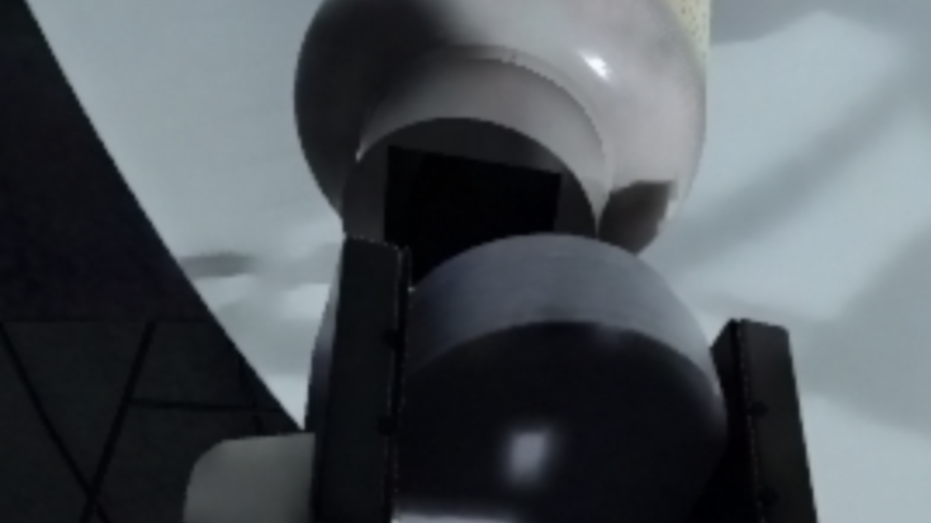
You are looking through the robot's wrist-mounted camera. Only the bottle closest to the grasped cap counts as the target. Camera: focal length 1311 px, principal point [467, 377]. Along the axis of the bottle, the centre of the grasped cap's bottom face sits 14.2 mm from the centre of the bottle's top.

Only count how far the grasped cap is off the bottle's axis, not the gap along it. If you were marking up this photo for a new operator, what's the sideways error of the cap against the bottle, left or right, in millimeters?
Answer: Right, 12 mm
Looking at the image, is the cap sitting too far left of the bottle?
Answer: No
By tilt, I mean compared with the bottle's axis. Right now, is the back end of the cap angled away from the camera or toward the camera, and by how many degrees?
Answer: Toward the camera, 2 degrees
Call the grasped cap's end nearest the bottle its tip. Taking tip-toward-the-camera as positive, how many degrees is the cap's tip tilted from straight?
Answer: -2 degrees
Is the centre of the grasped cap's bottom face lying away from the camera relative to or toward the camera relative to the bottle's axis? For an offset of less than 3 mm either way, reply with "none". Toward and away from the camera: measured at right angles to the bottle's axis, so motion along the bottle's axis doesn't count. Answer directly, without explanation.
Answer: Away
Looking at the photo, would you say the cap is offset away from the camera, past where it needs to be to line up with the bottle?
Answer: Yes
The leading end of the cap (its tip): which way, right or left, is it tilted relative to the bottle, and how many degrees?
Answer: Left, 12°
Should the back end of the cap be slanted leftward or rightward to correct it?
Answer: It should be slanted leftward.
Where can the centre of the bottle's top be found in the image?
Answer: [467, 230]
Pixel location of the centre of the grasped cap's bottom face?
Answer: [536, 358]
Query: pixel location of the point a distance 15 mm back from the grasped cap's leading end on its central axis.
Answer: [548, 449]
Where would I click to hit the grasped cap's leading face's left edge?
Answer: [383, 345]
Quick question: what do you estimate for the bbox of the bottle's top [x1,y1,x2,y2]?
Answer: [340, 116, 597, 330]
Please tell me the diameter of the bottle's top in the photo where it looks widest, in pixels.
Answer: 259 px
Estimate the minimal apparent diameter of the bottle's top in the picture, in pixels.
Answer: 207 px
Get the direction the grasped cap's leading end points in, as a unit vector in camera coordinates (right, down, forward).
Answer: [-0.05, -0.67, 0.74]
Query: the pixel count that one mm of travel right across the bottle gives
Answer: 8.1
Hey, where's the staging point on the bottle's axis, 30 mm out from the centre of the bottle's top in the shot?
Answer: [422, 395]
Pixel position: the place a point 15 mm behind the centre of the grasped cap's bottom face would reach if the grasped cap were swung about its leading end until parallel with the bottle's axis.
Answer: [519, 448]
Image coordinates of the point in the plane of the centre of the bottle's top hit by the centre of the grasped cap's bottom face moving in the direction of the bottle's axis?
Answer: [549, 284]
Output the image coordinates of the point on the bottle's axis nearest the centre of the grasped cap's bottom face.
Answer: [447, 302]
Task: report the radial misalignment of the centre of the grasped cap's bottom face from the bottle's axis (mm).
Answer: 13 mm
